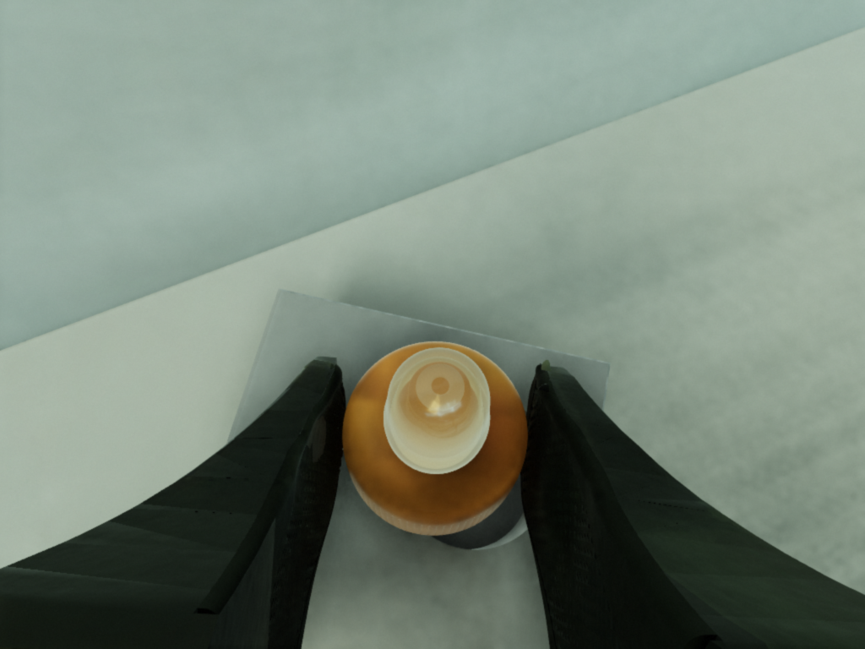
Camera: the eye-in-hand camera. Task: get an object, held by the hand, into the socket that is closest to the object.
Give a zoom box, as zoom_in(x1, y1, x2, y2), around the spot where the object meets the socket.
zoom_in(240, 230, 650, 640)
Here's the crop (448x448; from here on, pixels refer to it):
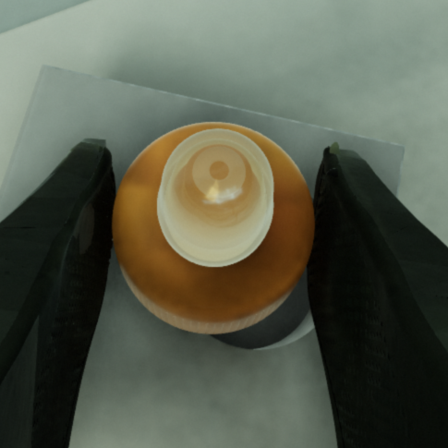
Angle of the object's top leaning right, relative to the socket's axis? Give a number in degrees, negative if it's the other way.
-1
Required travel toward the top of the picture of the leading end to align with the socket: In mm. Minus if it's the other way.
-2.0
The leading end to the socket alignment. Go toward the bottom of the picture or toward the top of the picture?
down
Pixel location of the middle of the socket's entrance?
(255, 258)
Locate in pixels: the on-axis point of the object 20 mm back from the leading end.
(212, 209)
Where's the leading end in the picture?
(211, 234)
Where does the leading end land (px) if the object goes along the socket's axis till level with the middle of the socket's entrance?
(209, 248)
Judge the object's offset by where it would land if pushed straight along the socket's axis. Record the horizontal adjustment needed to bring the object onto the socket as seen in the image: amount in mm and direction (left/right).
8.9 mm right
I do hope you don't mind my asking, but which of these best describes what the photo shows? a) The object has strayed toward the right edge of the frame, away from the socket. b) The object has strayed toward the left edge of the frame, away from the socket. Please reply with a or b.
b
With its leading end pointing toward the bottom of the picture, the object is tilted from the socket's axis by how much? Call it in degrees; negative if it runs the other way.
1
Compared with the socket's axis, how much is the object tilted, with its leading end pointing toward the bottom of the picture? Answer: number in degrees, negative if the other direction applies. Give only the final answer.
1
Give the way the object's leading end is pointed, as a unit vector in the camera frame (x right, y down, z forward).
[-0.01, 0.35, 0.94]
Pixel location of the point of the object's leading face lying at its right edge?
(306, 234)
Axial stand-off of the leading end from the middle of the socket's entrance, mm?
Can't tell exactly when looking along the axis: roughly 5 to 20 mm. A look from the side would help.
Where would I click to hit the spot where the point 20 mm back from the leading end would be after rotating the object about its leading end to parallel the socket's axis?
(214, 213)
